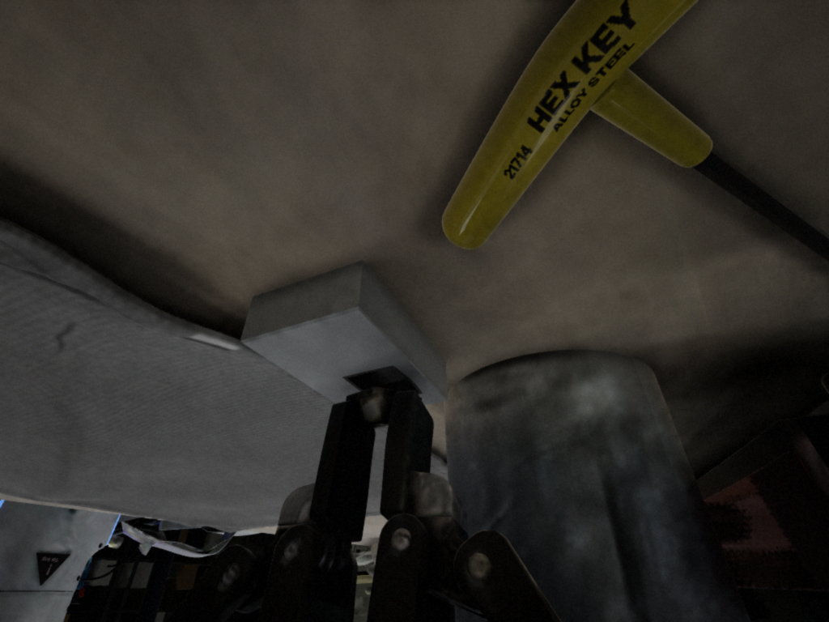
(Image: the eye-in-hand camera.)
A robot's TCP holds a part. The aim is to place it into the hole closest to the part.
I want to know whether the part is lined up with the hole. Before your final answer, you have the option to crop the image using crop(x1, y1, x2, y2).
crop(290, 300, 440, 450)
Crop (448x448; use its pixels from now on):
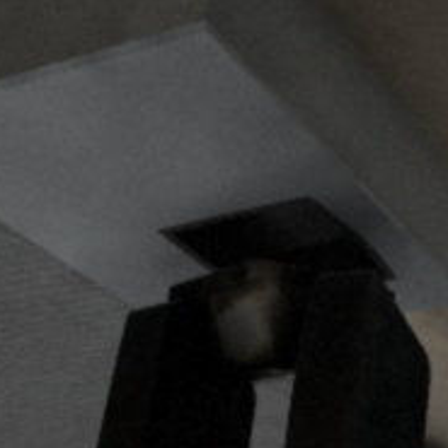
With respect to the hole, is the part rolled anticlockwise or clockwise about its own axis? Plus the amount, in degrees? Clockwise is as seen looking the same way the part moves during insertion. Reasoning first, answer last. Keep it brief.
Across its leading end, its midline runs from (212, 271) to (351, 304)
Matched to the hole, that would run from (239, 265) to (325, 308)
So it's rolled about 22° anticlockwise
Answer: anticlockwise, 22°
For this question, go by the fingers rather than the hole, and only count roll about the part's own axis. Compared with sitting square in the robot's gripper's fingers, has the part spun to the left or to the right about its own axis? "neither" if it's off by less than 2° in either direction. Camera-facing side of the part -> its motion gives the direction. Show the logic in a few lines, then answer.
Across its leading end, its midline runs from (212, 271) to (351, 304)
Square in the fingers, that would run from (247, 264) to (318, 309)
So it's rolled about 27° to the left
Answer: left
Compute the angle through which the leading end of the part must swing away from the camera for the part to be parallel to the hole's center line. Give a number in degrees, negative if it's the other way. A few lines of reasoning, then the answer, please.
Leading end at (285, 288)
10 mm back along its center line: (281, 375)
If it were straight, that would be at (282, 371)
The difference has a component of 5.1 px further from the camera
At about 3.17 px/mm, that's 5.1 / 3.17 = 1.6 mm
Its back end leans asin(1.6 / 10) = 9° that way, so its leading end points nearer to the camera
Answer: 9
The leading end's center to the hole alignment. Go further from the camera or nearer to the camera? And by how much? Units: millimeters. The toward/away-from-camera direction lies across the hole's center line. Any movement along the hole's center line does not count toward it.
further, 3.5 mm
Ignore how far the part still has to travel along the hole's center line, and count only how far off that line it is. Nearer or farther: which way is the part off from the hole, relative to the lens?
Nearer
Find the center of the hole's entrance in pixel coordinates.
(285, 255)
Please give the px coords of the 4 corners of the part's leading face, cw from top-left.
(166, 285), (261, 255), (402, 290), (304, 316)
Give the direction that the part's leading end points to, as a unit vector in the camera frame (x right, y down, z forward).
[0.01, -0.89, 0.45]
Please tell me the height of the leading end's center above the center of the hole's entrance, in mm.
5.9 mm
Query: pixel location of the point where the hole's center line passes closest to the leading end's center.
(283, 300)
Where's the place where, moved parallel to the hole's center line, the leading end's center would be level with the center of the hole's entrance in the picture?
(287, 242)
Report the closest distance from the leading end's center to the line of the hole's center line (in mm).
3.5 mm
